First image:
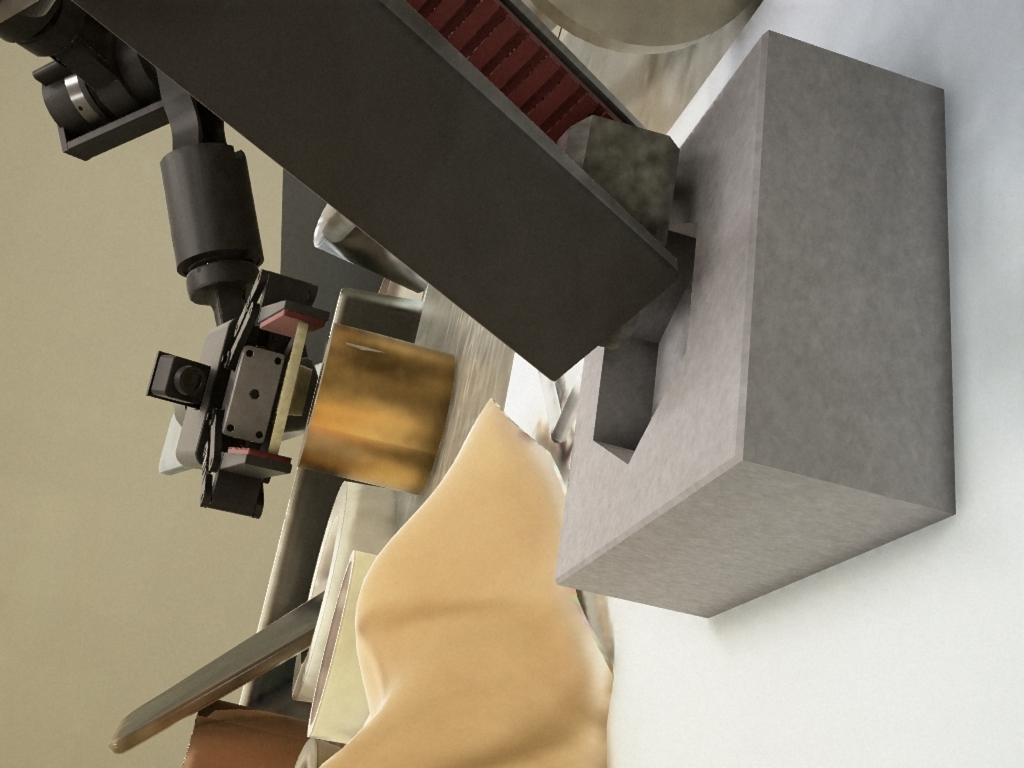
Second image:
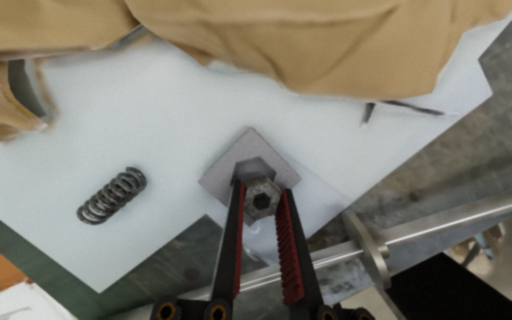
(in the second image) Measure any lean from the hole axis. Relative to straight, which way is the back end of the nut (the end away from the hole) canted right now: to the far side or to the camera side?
Camera side
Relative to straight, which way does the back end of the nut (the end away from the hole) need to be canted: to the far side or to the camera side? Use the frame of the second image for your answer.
Far side
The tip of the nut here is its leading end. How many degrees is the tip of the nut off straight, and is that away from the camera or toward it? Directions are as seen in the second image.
2°, away from the camera
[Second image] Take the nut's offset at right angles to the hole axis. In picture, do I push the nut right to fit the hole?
No
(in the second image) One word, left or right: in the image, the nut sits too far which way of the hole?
right
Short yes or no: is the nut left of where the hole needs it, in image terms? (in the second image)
No
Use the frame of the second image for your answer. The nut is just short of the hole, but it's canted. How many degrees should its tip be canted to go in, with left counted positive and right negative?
-6°
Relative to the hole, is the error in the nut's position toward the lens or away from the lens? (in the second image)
Away from the lens
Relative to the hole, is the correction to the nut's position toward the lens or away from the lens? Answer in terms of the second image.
Toward the lens
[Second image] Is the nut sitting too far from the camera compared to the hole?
Yes
